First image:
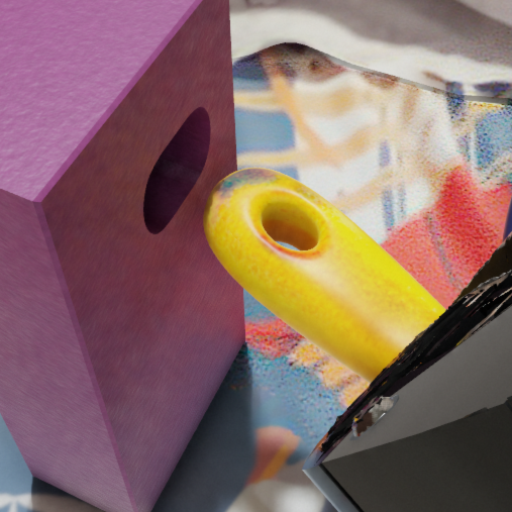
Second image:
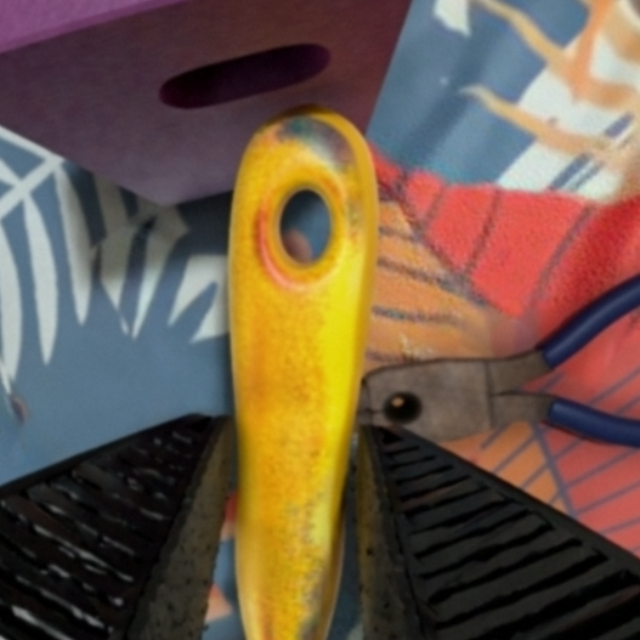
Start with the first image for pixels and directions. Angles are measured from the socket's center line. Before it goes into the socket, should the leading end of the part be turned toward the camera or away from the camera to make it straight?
toward
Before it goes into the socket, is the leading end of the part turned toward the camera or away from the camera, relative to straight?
away
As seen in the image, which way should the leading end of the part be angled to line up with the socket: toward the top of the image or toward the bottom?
bottom
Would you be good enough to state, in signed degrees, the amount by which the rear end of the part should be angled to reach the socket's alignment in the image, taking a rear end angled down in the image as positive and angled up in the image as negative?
-17°
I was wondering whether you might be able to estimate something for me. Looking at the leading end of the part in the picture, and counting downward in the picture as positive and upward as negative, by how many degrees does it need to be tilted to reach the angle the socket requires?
+17°
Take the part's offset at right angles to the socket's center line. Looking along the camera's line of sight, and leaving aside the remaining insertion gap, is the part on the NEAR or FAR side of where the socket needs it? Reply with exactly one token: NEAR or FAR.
FAR
